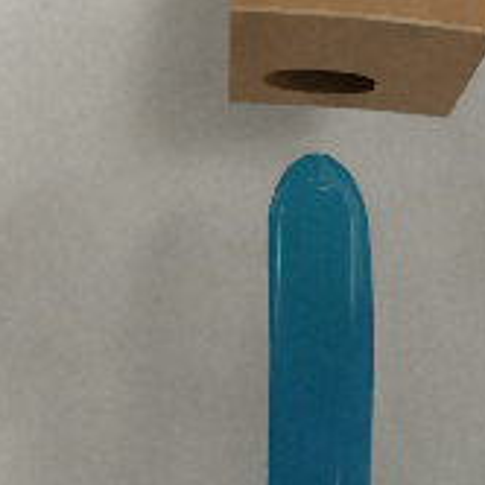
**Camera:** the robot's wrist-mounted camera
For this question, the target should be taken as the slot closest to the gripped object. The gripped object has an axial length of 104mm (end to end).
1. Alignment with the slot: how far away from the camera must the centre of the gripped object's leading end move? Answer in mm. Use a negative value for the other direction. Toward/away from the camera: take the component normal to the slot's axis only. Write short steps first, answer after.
Leading end at (317, 156), slot at (320, 81)
Gap along the axis ≈ 12.6 mm
Pushed straight in, it lands at (316, 68)
Its miss has a component of 13.2 px nearer to the camera
Scale that way ≈ 4.02 px/mm
Offset = 13.2 / 4.02 = 3.3 mm
=> 3.3
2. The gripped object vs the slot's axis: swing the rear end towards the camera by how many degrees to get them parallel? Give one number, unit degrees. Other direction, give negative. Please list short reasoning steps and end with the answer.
If it were straight, the gripped object would be seen about 64° from end-on
It's seen about 69° from end-on
Its rear end leans 69 - 64 = 5° further from the camera, so its leading end points nearer to the camera
=> 5
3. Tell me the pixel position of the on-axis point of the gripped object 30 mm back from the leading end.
(318, 406)
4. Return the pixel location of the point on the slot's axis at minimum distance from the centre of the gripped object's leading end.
(320, 167)
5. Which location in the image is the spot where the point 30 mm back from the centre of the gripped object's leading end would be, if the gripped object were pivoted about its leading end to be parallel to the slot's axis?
(316, 404)
